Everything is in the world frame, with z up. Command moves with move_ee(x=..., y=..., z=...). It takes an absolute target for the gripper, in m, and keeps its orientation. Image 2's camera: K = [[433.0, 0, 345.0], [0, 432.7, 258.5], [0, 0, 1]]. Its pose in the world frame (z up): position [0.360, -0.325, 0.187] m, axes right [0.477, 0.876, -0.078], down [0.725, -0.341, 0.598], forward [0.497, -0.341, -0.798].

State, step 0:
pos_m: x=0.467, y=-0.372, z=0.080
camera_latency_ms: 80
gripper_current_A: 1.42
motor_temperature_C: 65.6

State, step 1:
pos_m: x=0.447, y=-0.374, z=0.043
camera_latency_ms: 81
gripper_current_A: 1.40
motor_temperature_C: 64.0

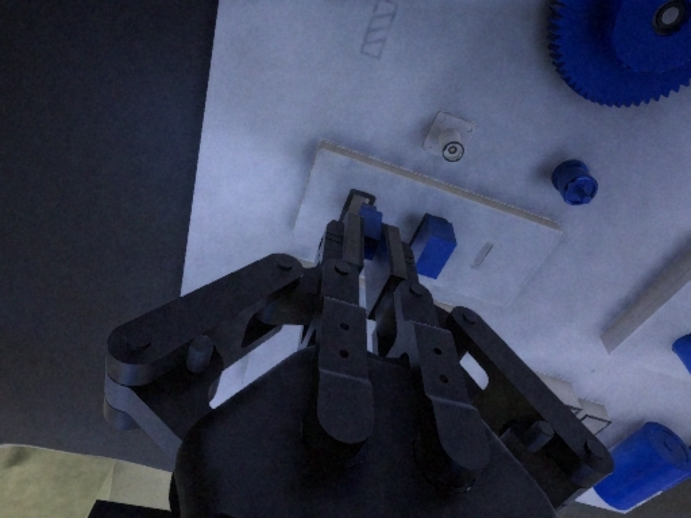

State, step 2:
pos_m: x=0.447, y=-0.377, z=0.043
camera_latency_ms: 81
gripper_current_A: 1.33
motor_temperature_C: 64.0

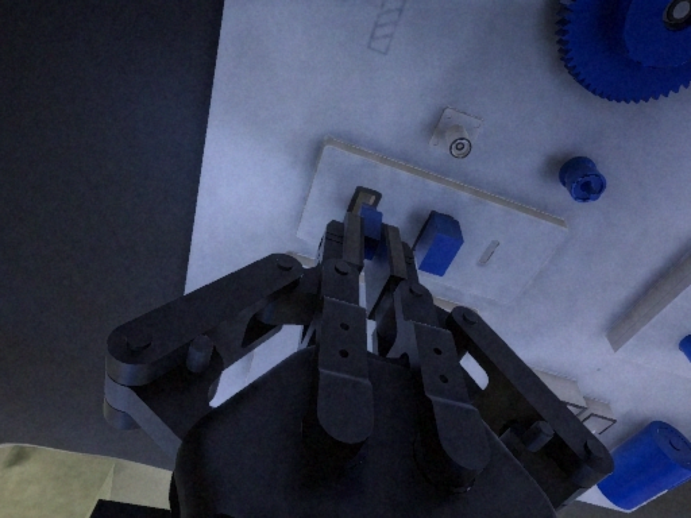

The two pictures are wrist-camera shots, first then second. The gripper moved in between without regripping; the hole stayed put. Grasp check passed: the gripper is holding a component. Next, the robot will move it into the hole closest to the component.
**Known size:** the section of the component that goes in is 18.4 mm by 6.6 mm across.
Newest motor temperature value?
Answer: 64.0 C
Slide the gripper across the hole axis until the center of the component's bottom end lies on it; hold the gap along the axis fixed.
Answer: move_ee(x=0.444, y=-0.376, z=0.043)
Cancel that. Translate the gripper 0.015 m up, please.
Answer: move_ee(x=0.447, y=-0.377, z=0.058)
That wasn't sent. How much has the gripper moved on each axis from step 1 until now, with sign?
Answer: x=0.000, y=-0.003, z=0.000
